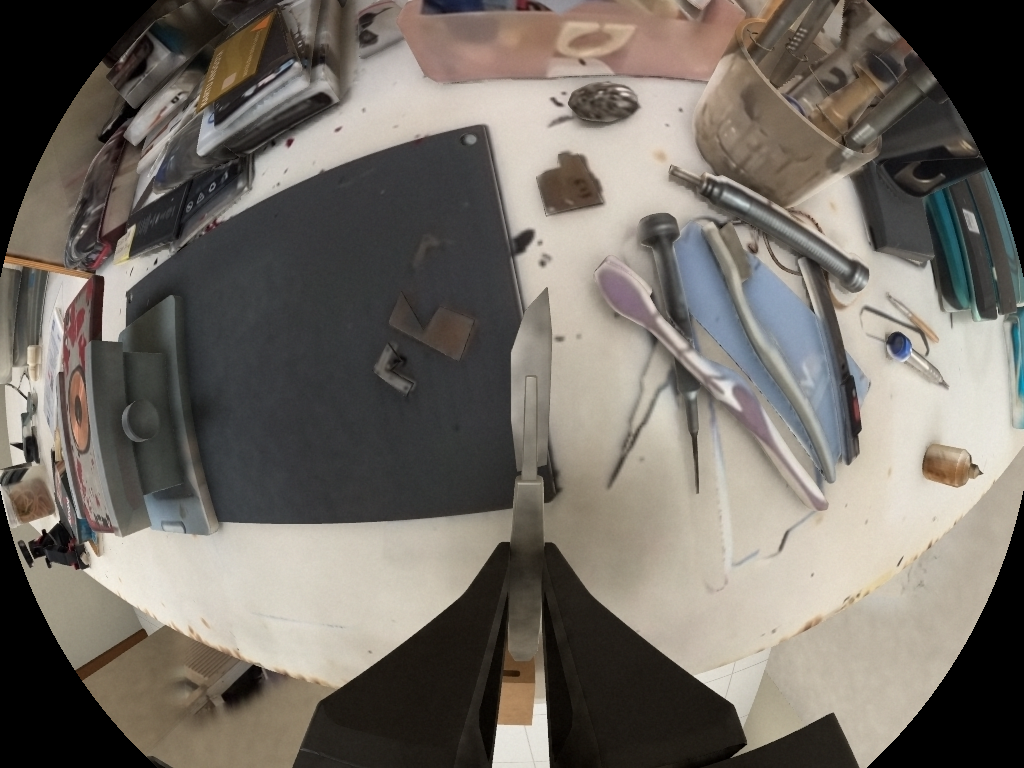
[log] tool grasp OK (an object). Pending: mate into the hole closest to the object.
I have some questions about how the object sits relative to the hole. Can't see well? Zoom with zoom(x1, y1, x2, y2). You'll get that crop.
zoom(450, 570, 590, 710)
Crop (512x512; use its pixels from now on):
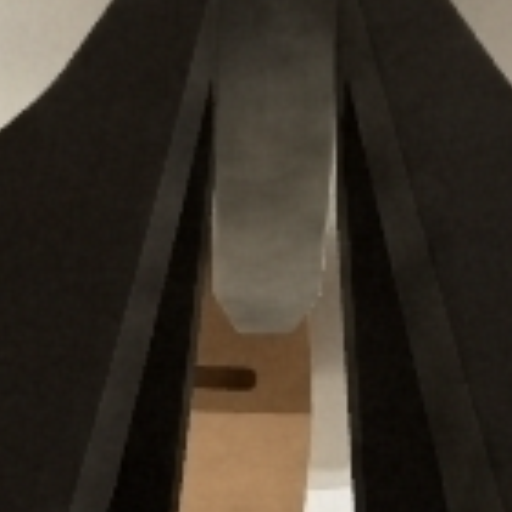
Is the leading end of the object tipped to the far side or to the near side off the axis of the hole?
Far side
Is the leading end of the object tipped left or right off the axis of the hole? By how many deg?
Right, 1°
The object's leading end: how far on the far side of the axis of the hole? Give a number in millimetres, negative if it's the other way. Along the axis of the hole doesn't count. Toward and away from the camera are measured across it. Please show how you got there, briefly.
Leading end at (265, 325), hole at (203, 377)
Gap along the axis ≈ 10.7 mm
Pushed straight in, it lands at (262, 381)
Its miss has a component of 2.9 px to the near side
Scale that way ≈ 5.46 px/mm
Offset = 2.9 / 5.46 = 0.5 mm
So: -0.5
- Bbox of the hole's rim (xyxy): [150, 364, 256, 390]
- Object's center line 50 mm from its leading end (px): (274, 97)
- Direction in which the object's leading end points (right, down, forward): [0.00, 0.94, 0.35]
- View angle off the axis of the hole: 43°
